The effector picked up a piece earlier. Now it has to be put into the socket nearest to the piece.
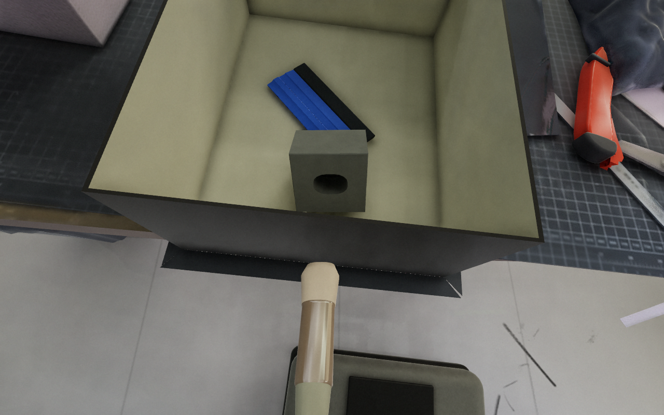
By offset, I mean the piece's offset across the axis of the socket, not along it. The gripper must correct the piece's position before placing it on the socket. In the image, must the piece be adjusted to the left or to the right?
To the right
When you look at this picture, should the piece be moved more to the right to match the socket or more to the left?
right
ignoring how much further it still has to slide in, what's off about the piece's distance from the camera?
it's too close
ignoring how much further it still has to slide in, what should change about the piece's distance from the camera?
make it farther
